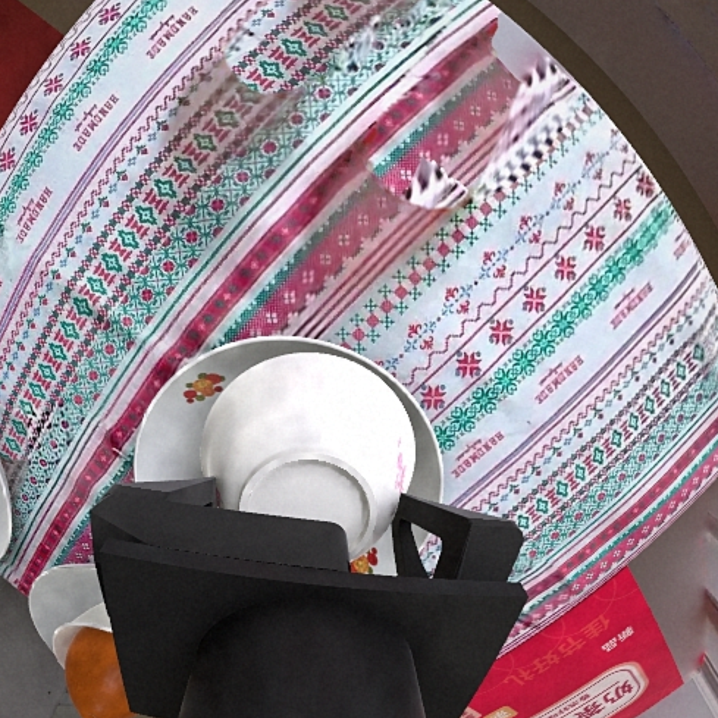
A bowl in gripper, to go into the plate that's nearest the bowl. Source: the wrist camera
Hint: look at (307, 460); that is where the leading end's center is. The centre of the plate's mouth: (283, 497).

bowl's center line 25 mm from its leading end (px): (307, 481)
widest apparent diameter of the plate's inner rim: 304 px
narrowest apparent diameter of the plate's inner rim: 265 px
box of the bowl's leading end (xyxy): [201, 352, 414, 549]
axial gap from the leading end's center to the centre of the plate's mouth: 6.0 mm
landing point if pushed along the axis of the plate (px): (308, 455)
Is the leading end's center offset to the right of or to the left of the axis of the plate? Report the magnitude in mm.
9.4 mm right
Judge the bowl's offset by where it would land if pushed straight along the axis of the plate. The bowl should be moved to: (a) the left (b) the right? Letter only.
a
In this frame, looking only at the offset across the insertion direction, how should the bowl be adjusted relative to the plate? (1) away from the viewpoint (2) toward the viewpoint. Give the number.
1
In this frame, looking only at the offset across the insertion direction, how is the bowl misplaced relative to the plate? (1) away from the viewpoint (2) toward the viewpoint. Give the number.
2
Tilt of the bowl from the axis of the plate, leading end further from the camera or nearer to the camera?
further
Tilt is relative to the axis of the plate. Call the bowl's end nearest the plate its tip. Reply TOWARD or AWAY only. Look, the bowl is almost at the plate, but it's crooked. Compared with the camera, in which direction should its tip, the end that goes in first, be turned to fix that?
TOWARD
